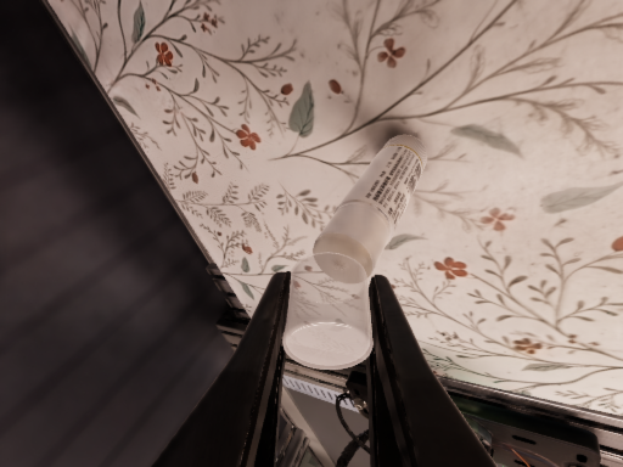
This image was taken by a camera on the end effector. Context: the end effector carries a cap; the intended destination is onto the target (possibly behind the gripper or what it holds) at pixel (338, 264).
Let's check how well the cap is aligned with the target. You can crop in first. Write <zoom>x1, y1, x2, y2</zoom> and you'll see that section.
<zoom>240, 210, 400, 370</zoom>
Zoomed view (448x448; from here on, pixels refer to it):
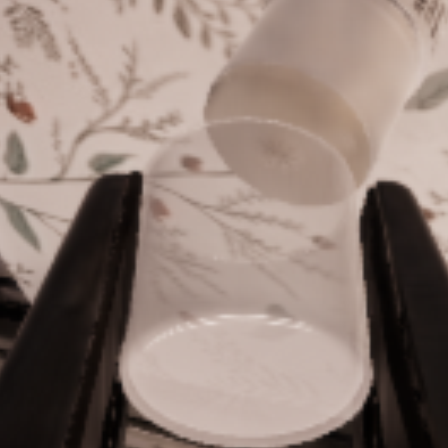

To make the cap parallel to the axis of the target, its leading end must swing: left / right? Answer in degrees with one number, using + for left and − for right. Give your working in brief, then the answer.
Leading end at x=246, y=195
20 mm back along its center line: x=244, y=341
If it were straight, that would be at x=168, y=325
The difference has a component of 73.8 px right
At about 9.69 px/mm, that's 73.8 / 9.69 = 7.6 mm
Its rear end leans asin(7.6 / 20) = 22° that way, so its leading end points left
=> -22

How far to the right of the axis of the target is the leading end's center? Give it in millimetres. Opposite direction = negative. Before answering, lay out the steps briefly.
Leading end at x=246, y=195, target at x=275, y=153
Gap along the axis ≈ 7.7 mm
Pushed straight on, it lands at x=272, y=153
Its miss has a component of 2.0 px left
Scale that way ≈ 7.95 px/mm
Offset = 2.0 / 7.95 = 0.3 mm
=> -0.3

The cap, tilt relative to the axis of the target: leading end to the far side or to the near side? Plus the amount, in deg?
9 degrees to the far side

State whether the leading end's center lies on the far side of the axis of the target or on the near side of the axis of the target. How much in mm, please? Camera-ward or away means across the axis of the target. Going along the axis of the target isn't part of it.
0.4 mm to the far side
